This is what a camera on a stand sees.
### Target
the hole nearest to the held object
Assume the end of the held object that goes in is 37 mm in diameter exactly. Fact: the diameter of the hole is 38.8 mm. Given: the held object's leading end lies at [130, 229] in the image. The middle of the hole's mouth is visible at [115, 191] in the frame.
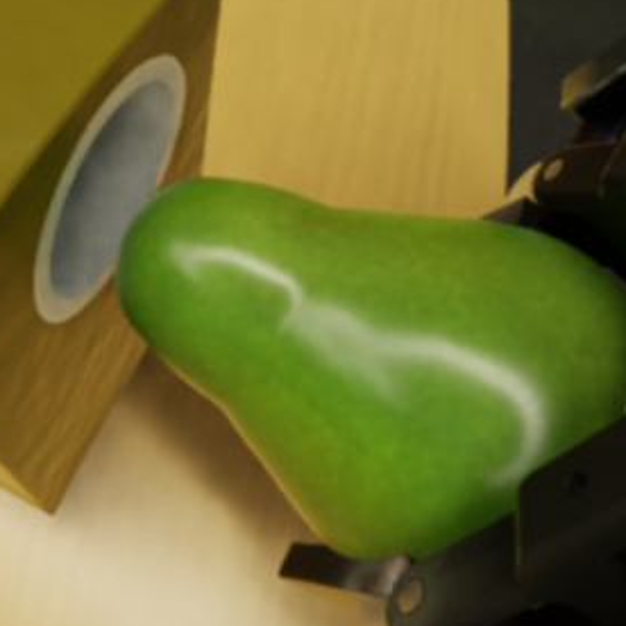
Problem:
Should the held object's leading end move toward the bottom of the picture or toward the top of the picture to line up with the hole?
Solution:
up
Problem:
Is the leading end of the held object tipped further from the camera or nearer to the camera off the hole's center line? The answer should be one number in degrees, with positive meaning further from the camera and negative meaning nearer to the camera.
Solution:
-6
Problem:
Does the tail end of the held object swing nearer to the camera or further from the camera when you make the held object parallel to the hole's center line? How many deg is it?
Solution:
6 deg nearer
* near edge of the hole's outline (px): [76, 171]
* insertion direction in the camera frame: [-0.90, -0.44, 0.03]
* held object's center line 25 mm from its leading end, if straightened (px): [266, 294]
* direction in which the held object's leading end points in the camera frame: [-0.88, -0.47, -0.08]
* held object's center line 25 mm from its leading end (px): [263, 300]
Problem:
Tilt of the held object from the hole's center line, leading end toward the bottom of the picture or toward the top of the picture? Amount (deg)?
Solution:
3 deg up
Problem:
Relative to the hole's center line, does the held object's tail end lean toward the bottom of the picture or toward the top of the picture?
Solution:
down
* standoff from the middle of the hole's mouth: 4.1 mm
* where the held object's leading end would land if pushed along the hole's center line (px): [109, 219]
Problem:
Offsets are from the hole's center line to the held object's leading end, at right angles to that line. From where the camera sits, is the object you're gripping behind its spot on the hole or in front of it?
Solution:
Behind
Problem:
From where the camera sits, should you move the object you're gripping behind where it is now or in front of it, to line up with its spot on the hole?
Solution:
In front
